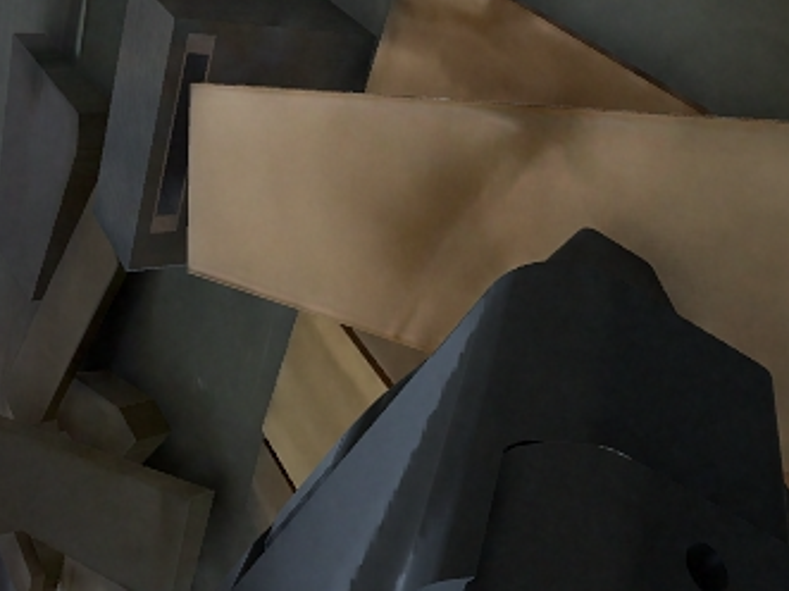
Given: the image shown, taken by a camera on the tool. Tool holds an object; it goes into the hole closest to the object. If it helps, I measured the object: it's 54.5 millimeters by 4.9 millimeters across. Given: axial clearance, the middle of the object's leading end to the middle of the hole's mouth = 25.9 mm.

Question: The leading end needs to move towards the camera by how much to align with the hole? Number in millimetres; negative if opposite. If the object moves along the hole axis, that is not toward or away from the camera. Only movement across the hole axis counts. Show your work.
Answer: Leading end at (196, 177), hole at (182, 137)
Gap along the axis ≈ 25.9 mm
Pushed straight in, it lands at (165, 136)
Its miss has a component of 9.3 px nearer to the camera
Scale that way ≈ 2.8 px/mm
Offset = 9.3 / 2.8 = 3.3 mm
Answer: -3.3
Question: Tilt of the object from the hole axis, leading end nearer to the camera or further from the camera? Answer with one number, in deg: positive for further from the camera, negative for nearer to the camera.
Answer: 14
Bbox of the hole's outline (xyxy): [155, 52, 209, 216]
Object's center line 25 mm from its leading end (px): (242, 186)
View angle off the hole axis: 34°
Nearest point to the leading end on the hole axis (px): (213, 177)
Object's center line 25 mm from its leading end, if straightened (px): (229, 222)
